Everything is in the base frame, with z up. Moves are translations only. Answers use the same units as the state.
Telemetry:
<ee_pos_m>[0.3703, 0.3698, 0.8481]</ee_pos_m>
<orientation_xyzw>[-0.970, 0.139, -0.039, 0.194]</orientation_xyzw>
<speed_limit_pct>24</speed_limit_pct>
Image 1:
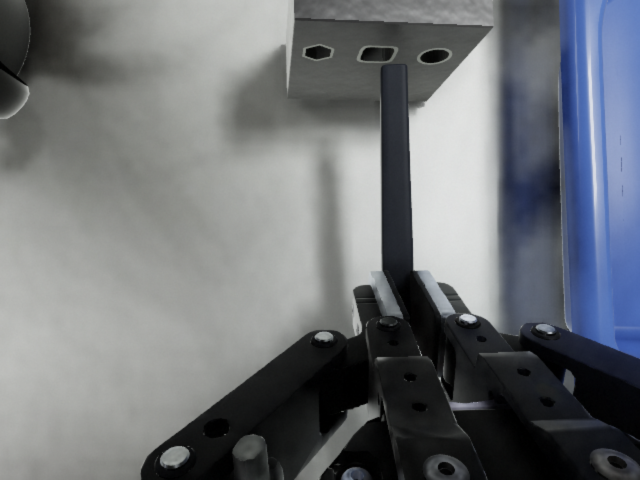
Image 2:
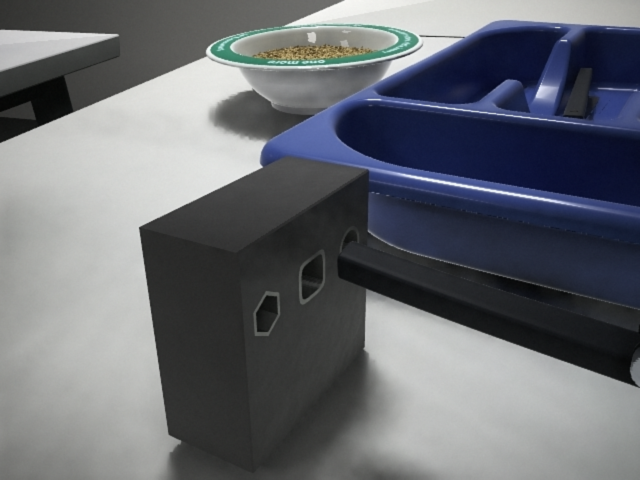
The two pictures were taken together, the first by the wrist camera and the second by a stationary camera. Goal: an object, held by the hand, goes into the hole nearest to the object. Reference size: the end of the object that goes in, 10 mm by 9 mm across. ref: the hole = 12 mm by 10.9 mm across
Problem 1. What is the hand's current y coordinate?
0.3698 m

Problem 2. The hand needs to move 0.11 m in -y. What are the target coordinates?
[0.3703, 0.2598, 0.8481]
